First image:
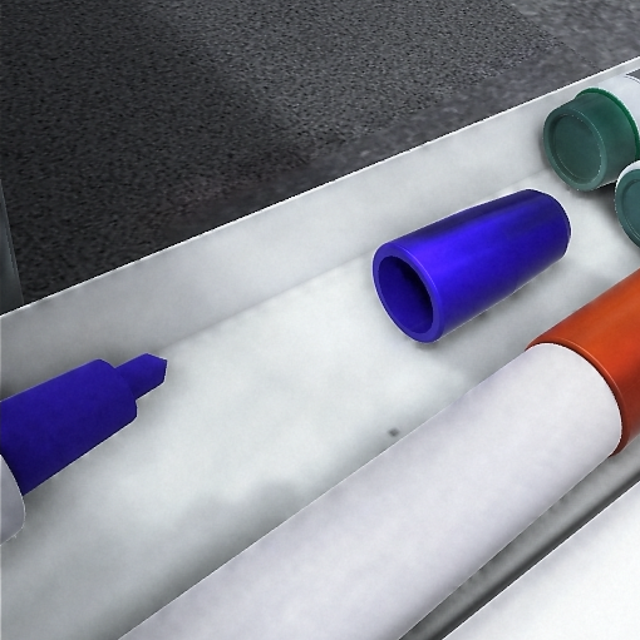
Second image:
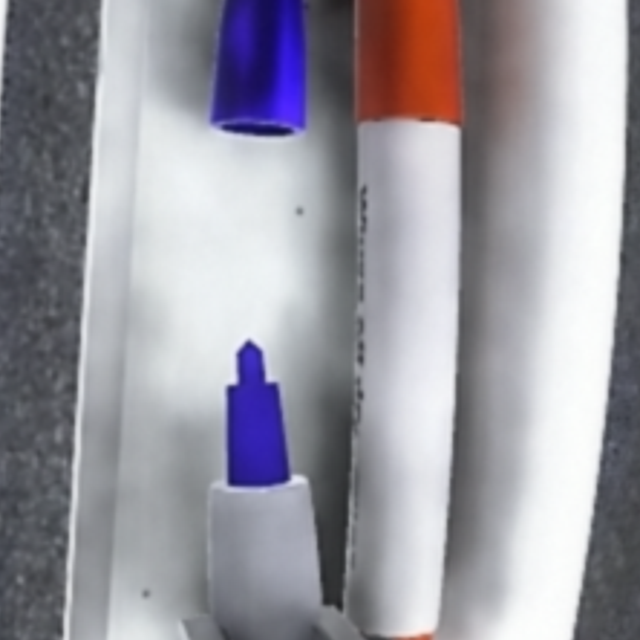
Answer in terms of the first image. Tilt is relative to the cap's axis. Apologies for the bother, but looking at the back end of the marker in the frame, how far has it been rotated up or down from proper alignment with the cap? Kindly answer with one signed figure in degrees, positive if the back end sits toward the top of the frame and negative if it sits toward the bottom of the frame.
-3.7°
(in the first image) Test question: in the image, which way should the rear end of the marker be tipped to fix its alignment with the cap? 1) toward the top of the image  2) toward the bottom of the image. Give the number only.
1
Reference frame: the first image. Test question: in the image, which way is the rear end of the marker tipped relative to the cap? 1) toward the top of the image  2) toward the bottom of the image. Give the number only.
2
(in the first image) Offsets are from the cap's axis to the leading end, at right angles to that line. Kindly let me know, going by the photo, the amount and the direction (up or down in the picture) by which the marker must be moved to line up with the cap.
Down, 6.0 mm
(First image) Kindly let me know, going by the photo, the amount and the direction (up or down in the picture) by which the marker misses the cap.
Up, 6.0 mm
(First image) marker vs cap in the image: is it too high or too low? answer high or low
high
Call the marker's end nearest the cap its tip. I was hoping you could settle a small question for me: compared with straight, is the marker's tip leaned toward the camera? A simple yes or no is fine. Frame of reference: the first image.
No
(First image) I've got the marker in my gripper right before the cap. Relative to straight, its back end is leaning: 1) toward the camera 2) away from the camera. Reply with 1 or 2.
1
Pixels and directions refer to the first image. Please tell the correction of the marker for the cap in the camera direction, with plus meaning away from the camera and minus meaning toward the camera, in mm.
+4.0 mm
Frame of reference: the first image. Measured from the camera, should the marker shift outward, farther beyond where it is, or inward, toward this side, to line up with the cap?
Outward
